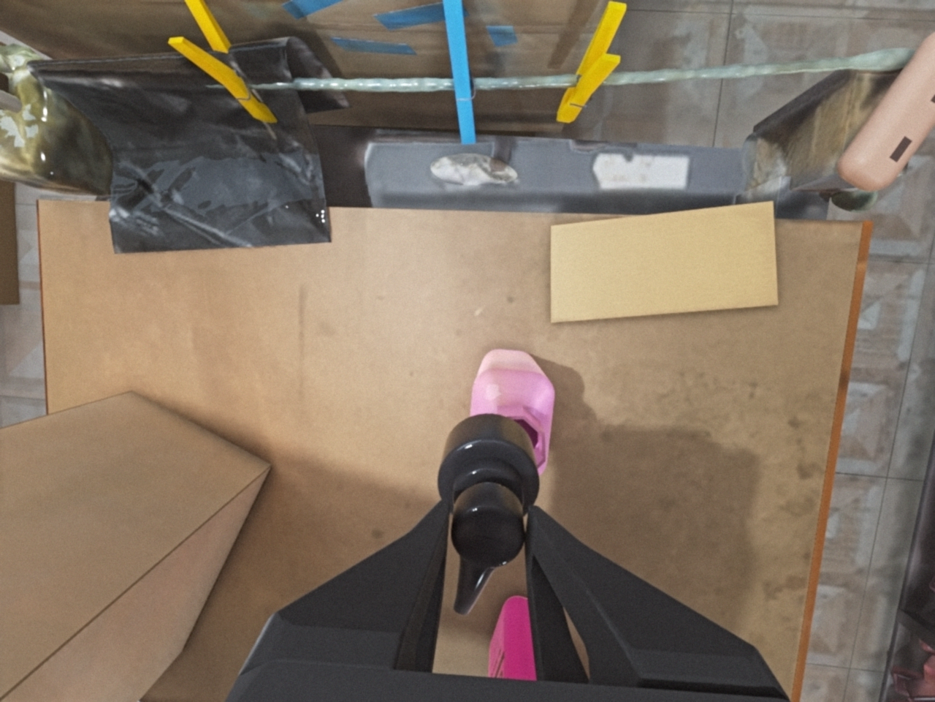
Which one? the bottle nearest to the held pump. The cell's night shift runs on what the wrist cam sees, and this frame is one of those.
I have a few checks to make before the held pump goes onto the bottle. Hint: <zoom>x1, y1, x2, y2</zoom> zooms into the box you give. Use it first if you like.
<zoom>380, 360, 620, 600</zoom>
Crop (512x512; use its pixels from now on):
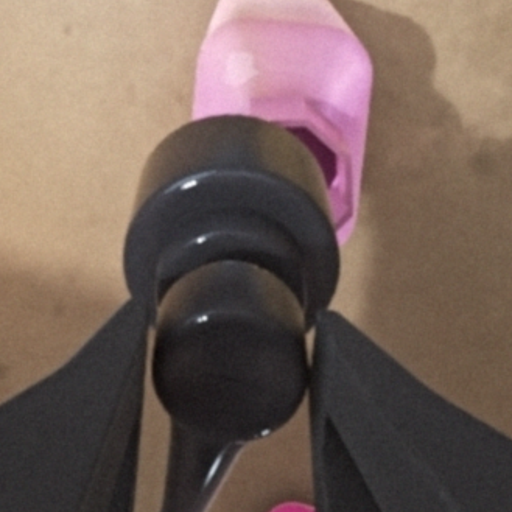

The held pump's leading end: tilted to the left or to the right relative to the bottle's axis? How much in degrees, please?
0.5° left

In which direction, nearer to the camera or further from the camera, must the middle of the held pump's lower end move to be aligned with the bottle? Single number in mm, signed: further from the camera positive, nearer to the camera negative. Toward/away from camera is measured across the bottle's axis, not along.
2

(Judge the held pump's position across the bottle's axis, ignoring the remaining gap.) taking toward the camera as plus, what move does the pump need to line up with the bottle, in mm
-2 mm

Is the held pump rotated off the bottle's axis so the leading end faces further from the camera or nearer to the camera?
Nearer

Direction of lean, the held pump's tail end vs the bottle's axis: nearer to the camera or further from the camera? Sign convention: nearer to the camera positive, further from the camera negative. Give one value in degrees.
-7.4

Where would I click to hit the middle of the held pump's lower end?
(231, 204)

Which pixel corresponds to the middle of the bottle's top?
(282, 188)

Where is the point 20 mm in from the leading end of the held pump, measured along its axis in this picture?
(230, 262)

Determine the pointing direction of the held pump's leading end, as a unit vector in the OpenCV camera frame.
[0.05, -0.24, 0.97]

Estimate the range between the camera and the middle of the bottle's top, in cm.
18.9 cm

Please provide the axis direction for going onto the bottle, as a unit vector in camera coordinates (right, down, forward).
[0.07, -0.11, 0.99]

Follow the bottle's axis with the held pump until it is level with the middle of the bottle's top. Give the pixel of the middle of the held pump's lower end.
(232, 179)

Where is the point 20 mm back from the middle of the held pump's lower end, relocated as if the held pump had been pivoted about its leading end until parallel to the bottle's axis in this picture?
(229, 247)

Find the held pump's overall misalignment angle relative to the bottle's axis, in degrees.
7.4
